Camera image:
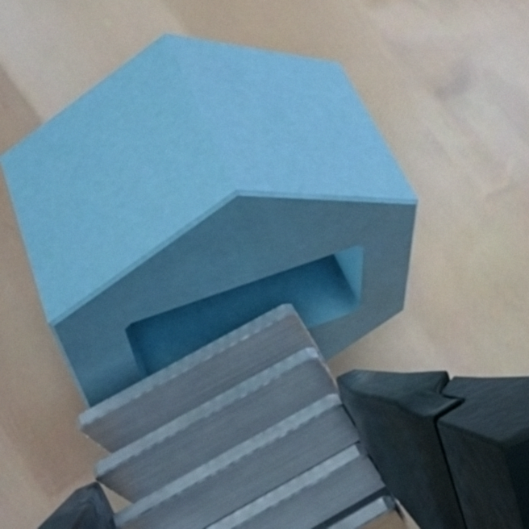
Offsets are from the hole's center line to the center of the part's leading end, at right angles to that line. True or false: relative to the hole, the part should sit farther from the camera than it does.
False
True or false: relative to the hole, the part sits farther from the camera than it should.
True
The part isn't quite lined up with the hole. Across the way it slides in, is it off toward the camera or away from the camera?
away
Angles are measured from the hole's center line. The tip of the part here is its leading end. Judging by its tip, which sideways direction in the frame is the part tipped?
Left
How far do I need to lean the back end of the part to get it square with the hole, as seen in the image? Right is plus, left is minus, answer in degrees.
-2°
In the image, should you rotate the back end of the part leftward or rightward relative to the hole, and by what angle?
Leftward, 2°
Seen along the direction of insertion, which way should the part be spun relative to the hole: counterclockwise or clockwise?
It should be spun clockwise.
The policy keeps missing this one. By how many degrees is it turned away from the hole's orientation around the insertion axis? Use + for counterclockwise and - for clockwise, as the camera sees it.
14°
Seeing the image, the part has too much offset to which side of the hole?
The left
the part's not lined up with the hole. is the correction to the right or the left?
to the right
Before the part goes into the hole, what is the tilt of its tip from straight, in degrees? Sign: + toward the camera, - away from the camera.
-2°
